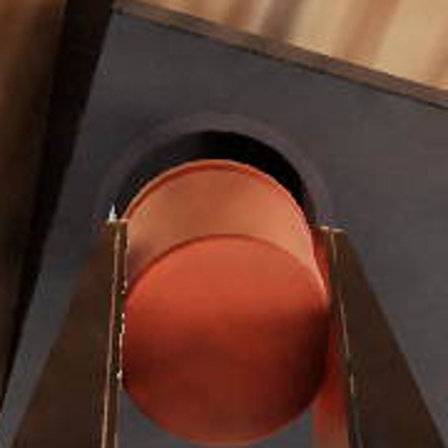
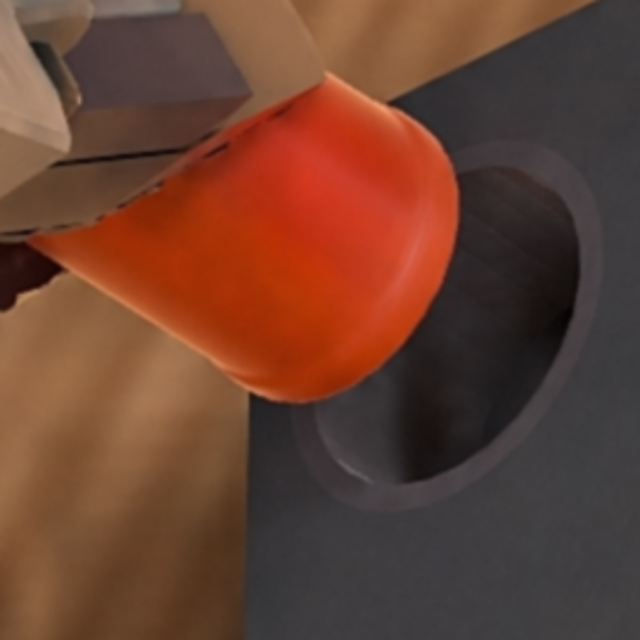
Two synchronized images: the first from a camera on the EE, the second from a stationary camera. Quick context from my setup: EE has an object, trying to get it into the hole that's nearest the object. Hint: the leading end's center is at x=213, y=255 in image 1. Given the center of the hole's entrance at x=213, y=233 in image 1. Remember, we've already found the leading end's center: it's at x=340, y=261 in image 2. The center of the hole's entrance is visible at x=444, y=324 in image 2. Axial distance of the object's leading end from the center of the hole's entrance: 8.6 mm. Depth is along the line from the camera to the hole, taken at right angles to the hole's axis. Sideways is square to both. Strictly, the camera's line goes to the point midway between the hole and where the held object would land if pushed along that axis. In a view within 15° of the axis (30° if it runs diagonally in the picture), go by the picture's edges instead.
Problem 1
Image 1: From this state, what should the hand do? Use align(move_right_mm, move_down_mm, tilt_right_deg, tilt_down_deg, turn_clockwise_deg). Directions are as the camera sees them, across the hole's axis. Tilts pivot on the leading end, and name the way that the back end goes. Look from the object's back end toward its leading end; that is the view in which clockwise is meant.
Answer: align(0.3, 0.1, 0, -1, 0)
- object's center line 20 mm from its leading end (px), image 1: x=222, y=327
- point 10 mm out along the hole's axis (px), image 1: x=217, y=259
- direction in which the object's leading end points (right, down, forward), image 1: [-0.03, -0.24, 0.97]
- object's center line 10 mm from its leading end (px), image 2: x=221, y=185
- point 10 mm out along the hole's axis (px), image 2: x=327, y=247
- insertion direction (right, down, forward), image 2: [0.64, 0.39, 0.66]
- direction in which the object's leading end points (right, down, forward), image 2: [0.63, 0.37, 0.68]
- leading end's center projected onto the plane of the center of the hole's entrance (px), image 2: x=440, y=326
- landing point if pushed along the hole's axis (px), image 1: x=210, y=232
